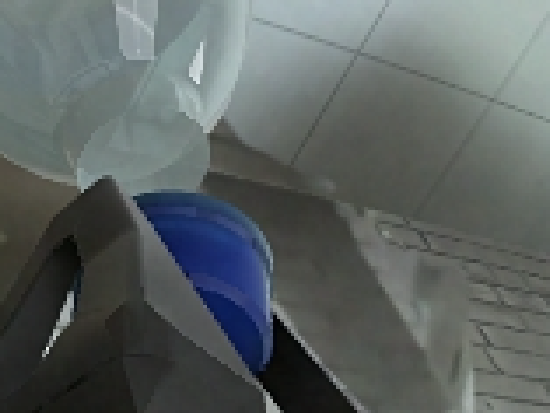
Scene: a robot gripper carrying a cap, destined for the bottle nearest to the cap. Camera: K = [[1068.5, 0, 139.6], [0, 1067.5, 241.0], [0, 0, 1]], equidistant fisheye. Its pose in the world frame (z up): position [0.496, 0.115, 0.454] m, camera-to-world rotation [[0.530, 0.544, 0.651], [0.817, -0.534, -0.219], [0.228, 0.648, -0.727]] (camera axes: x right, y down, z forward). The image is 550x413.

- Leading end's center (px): (172, 269)
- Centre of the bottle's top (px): (144, 164)
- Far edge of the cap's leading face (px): (196, 337)
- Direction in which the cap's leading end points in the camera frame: [0.04, -0.65, 0.76]
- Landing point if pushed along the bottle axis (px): (142, 189)
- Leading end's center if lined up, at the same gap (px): (174, 243)

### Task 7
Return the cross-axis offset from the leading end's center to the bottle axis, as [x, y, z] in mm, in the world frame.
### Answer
[-4.8, 3.6, 0.0]

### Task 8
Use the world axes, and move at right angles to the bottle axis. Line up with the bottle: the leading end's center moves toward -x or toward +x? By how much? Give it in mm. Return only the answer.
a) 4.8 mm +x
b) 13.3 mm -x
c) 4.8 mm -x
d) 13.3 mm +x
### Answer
c

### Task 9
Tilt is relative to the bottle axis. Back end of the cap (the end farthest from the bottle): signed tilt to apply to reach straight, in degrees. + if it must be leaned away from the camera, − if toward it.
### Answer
5°

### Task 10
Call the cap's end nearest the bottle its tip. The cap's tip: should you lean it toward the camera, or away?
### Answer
toward

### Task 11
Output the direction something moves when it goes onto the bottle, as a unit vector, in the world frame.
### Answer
[0.00, 0.00, -1.00]

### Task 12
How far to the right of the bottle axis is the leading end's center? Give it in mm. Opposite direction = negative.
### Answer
-2.0

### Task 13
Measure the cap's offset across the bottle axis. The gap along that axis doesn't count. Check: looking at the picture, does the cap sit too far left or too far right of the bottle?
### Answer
Too far left

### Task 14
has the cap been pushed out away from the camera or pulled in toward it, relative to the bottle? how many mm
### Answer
pushed out away from the camera, 5.6 mm

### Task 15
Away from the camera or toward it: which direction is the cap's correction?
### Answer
Toward the camera.

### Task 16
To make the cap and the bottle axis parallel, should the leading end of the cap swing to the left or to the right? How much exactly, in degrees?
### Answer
14° left

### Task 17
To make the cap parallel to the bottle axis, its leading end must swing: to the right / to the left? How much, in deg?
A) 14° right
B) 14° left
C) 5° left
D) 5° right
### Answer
B

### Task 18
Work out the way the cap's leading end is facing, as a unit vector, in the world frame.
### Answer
[0.16, 0.21, -0.96]
